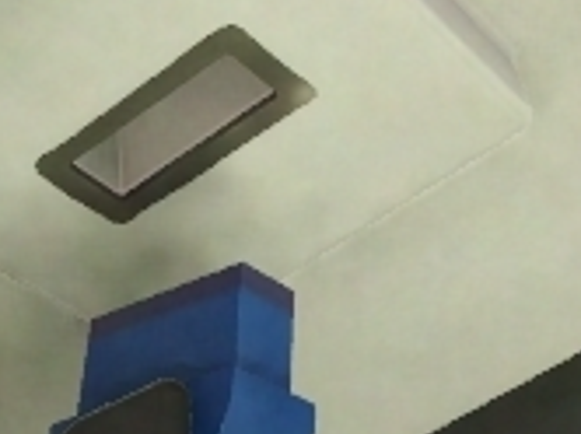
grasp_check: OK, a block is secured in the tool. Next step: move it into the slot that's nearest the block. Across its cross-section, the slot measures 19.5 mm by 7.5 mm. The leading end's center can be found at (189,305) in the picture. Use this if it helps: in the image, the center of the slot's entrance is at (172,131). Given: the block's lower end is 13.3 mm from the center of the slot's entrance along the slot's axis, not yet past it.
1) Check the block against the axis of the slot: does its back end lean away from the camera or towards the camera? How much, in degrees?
11 degrees away
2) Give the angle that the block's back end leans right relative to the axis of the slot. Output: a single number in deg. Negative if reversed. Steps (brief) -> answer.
Leading end at (189,305)
10 mm back along its center line: (179,420)
If it were straight, that would be at (201,408)
The difference has a component of 23.9 px left
At about 12.49 px/mm, that's 23.9 / 12.49 = 1.9 mm
Its back end leans asin(1.9 / 10) = 11° that way, so its leading end points right
=> -11
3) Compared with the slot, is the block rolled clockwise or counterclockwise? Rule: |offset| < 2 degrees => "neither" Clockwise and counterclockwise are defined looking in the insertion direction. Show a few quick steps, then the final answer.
Across its leading end, its midline runs from (162,291) to (216,319)
Matched to the slot, that would run from (164,290) to (214,319)
So it's rolled about 4° counterclockwise
=> Counterclockwise
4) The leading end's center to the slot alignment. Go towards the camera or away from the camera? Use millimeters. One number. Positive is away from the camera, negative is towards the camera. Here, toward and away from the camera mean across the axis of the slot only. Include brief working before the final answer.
Leading end at (189,305), slot at (172,131)
Gap along the axis ≈ 13.3 mm
Pushed straight in, it lands at (177,190)
Its miss has a component of 59.5 px away from the camera
Scale that way ≈ 7.49 px/mm
Offset = 59.5 / 7.49 = 7.9 mm
=> -7.9
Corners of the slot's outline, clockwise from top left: (65,166), (228,51), (281,95), (121,204)
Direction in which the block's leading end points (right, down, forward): [0.06, -0.77, 0.64]
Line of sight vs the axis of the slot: 45 degrees
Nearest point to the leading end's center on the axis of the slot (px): (185,245)
